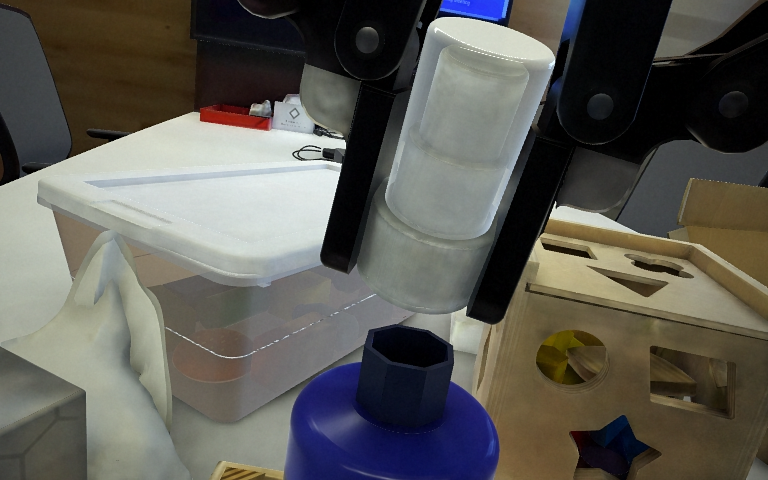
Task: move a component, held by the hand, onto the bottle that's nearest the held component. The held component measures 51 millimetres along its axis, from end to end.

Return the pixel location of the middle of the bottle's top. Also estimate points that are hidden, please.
(409, 345)

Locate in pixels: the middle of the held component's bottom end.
(417, 269)

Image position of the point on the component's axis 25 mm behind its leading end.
(449, 172)

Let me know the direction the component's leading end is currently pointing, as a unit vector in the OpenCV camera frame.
[-0.21, 0.78, 0.59]

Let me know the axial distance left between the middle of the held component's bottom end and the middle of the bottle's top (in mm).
19.1 mm

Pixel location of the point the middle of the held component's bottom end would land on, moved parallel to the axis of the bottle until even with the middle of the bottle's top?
(403, 346)

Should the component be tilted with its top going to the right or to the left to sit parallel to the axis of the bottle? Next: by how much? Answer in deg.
Left, 6°

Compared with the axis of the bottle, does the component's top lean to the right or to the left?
Right

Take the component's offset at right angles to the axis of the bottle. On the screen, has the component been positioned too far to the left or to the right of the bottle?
It has been positioned too far to the left.

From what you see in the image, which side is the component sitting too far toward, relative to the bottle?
The left

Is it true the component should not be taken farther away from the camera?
No

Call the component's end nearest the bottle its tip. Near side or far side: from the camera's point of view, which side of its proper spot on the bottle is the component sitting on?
Near side

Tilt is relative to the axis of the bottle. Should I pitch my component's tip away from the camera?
No.
